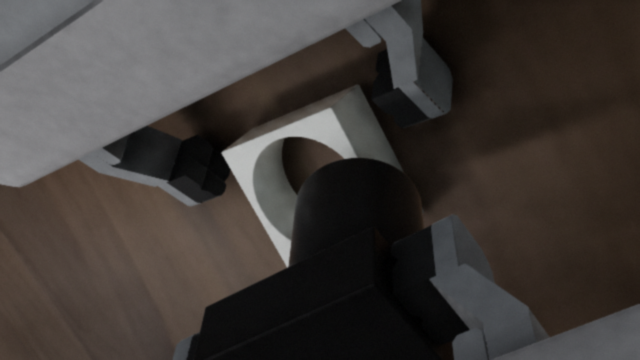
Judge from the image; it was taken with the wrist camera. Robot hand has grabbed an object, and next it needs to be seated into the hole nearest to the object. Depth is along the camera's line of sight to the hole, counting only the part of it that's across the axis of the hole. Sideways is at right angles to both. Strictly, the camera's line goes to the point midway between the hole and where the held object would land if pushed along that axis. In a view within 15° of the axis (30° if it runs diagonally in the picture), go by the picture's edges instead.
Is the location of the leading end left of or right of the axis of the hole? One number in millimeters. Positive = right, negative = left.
14

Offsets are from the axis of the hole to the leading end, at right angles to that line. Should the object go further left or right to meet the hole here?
left

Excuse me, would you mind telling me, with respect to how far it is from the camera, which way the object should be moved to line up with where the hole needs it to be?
Farther from the camera

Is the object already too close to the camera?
Yes

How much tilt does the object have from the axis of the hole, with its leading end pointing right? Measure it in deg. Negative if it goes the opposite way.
-23.3

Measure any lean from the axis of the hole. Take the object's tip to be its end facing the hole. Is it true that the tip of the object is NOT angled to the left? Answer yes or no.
no

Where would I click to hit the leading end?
(358, 208)

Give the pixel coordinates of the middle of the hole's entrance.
(308, 196)

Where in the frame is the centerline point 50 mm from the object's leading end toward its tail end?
(357, 342)

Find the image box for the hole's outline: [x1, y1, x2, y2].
[253, 137, 367, 251]

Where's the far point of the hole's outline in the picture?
(277, 230)

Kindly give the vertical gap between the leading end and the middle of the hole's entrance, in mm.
13 mm

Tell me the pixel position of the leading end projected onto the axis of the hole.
(289, 215)

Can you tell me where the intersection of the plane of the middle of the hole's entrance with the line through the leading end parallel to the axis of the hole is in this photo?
(375, 188)

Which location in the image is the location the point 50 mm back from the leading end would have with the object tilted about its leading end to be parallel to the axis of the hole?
(270, 311)
